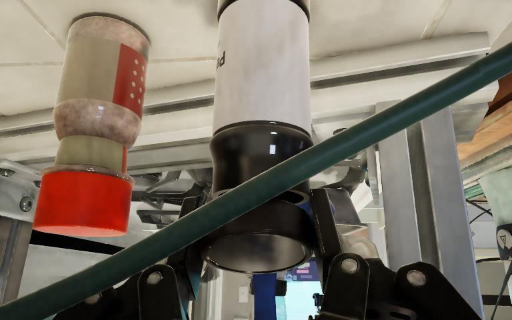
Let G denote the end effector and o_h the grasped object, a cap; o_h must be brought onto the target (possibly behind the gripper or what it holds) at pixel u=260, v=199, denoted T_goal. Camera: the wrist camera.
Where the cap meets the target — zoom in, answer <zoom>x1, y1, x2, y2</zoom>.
<zoom>160, 100, 340, 280</zoom>
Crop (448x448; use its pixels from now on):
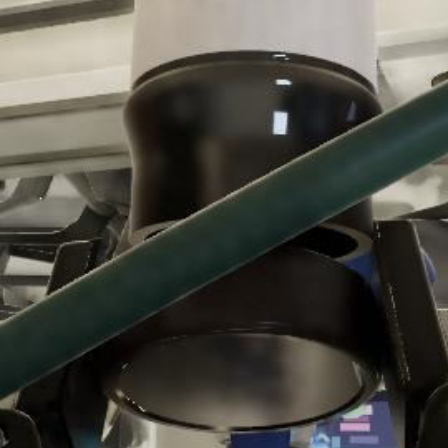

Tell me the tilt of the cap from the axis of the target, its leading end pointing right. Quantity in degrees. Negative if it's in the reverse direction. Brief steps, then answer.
Leading end at (240, 308)
10 mm back along its center line: (240, 365)
If it were straight, that would be at (239, 369)
The difference has a component of 1.1 px right
At about 6.15 px/mm, that's 1.1 / 6.15 = 0.2 mm
Its rear end leans asin(0.2 / 10) = 1° that way, so its leading end points left
=> -1

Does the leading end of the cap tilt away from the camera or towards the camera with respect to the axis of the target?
Away

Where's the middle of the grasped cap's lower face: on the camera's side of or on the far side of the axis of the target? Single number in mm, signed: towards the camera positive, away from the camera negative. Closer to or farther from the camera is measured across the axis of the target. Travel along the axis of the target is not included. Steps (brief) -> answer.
Leading end at (240, 308), target at (251, 246)
Gap along the axis ≈ 9.3 mm
Pushed straight on, it lands at (240, 253)
Its miss has a component of 7.4 px away from the camera
Scale that way ≈ 1.23 px/mm
Offset = 7.4 / 1.23 = 6.0 mm
=> -6.0
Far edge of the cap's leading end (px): (240, 362)
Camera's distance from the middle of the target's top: 15.2 cm
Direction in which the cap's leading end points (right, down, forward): [-0.01, -0.81, 0.59]
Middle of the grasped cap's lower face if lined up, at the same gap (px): (250, 303)
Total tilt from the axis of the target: 18°
